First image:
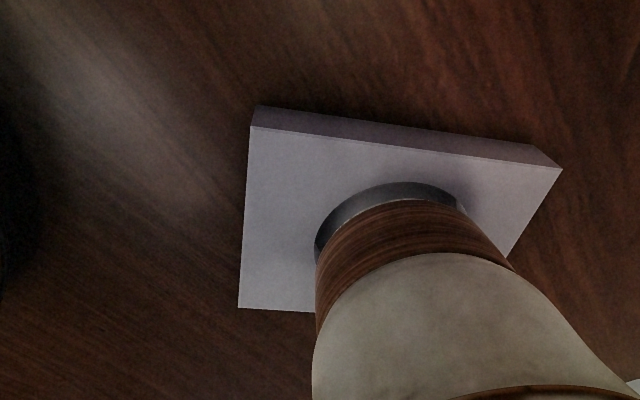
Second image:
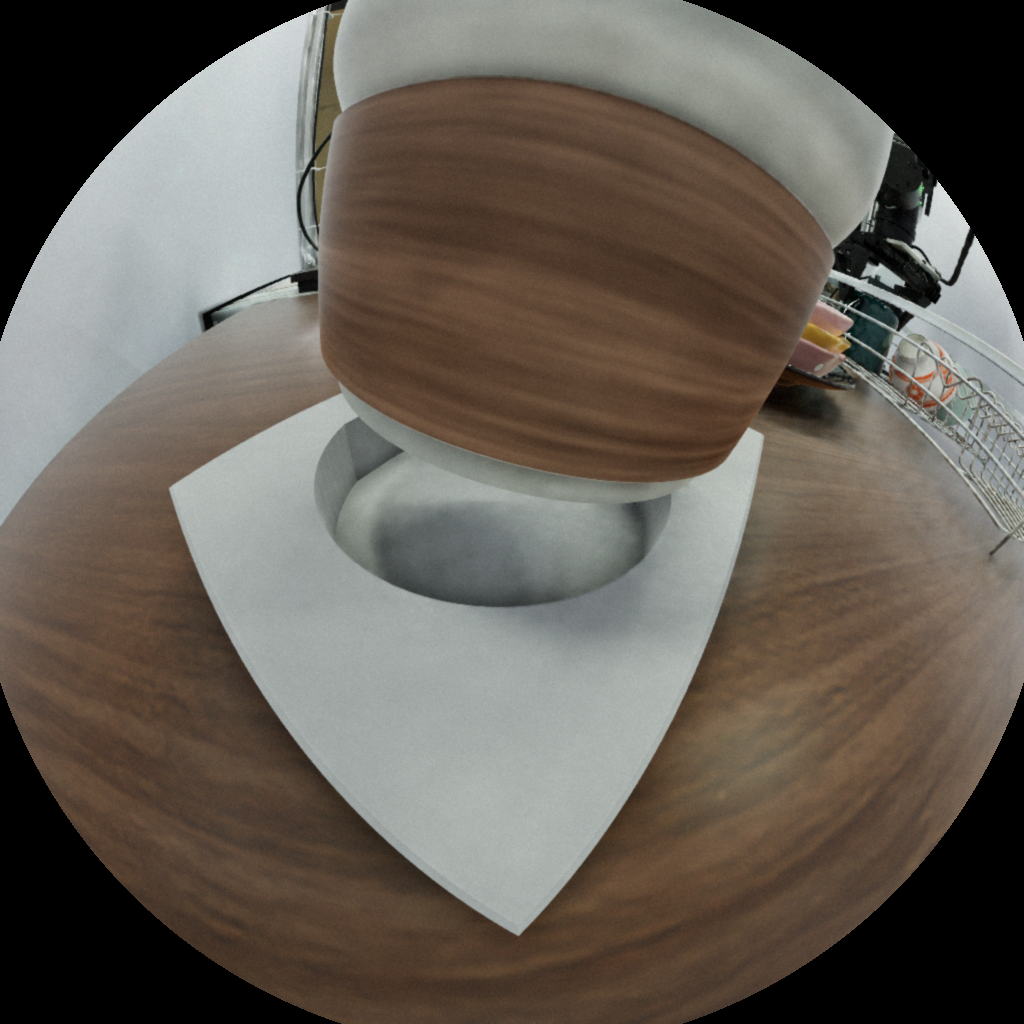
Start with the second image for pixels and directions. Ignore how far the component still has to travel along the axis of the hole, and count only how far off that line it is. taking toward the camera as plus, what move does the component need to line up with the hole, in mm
-1 mm
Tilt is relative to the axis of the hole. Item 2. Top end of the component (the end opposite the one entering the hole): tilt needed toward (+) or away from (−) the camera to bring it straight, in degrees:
-2°
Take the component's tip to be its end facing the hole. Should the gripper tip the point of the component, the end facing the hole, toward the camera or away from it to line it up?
Toward the camera
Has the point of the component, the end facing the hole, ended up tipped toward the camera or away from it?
Away from it
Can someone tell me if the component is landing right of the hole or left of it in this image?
It's landing right of it.
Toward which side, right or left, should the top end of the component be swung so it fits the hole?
left
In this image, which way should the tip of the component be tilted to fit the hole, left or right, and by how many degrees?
Right, 8 degrees
